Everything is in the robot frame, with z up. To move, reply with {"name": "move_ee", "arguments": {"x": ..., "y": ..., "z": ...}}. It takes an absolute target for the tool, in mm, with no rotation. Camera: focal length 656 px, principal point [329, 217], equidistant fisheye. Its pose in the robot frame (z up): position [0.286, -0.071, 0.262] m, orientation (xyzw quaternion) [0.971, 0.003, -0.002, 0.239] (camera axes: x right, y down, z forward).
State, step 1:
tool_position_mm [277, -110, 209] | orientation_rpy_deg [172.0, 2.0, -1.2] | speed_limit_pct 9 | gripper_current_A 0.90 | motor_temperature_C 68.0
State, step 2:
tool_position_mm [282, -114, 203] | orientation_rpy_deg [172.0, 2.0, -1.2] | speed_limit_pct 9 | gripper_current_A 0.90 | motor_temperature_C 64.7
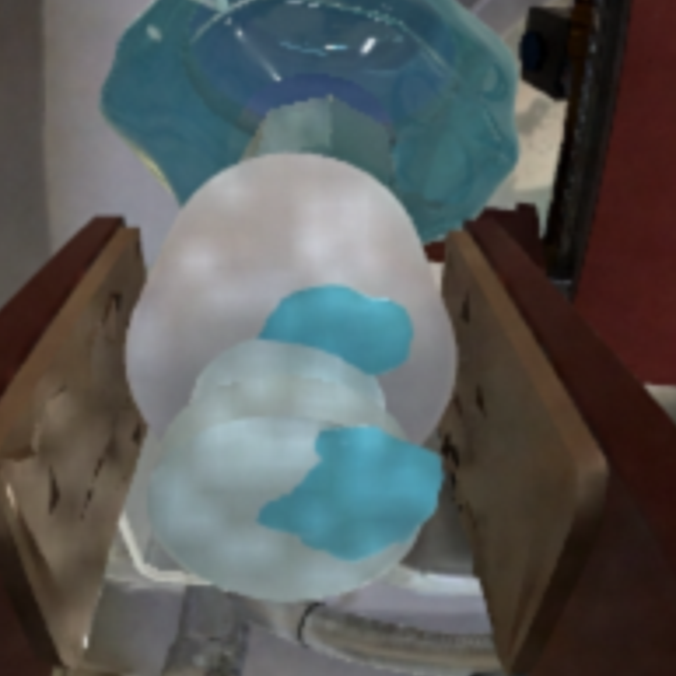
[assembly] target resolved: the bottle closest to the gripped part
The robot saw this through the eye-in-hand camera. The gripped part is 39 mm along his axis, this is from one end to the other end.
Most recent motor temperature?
64.7 C

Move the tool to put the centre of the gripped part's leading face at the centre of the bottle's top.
{"name": "move_ee", "arguments": {"x": 284, "y": -114, "z": 191}}

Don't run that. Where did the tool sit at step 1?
[277, -110, 209]
